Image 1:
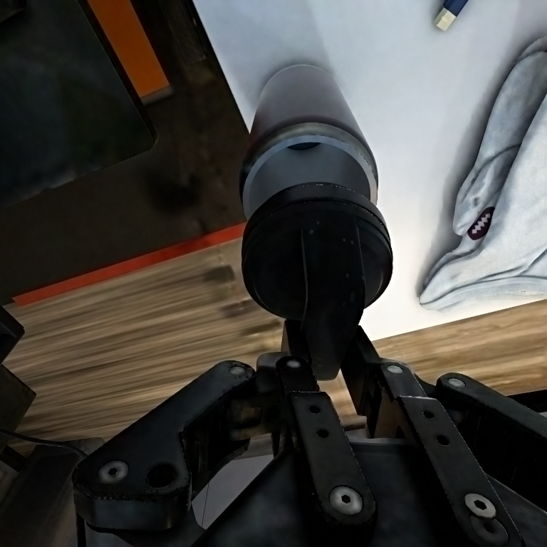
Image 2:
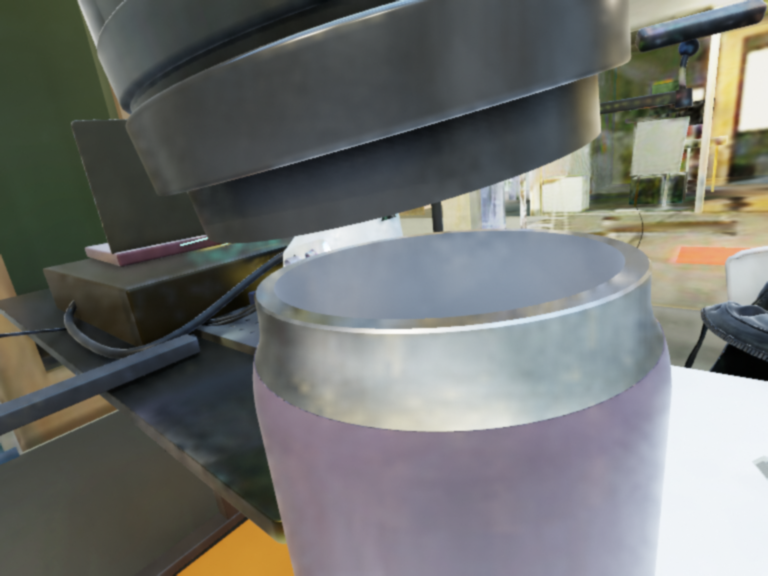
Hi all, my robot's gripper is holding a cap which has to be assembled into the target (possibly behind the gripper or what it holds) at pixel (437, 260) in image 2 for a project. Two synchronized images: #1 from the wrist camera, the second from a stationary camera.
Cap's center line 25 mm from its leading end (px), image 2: x=354, y=24
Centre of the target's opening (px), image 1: x=309, y=203
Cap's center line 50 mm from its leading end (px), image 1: x=319, y=306
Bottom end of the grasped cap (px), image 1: x=313, y=235
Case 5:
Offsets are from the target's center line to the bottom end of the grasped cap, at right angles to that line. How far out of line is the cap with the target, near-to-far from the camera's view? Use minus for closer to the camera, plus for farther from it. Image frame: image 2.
-7.4 mm
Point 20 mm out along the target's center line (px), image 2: x=430, y=164
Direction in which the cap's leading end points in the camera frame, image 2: [0.26, 0.89, 0.37]
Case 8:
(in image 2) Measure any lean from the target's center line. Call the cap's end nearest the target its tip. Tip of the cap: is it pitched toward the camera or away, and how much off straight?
Away, 7°
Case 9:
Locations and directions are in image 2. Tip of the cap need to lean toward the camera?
Yes
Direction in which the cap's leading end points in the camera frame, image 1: [0.01, -0.73, 0.68]
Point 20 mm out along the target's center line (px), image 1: x=310, y=219
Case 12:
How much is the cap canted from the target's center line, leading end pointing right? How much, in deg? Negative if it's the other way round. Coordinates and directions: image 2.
8
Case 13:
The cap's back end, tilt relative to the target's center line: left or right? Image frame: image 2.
Left
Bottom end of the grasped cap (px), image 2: x=392, y=174
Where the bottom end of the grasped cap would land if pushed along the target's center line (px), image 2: x=402, y=271
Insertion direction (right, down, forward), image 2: [0.11, 0.95, 0.28]
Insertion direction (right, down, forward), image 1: [0.03, -0.59, 0.80]
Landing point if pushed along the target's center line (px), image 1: x=311, y=218
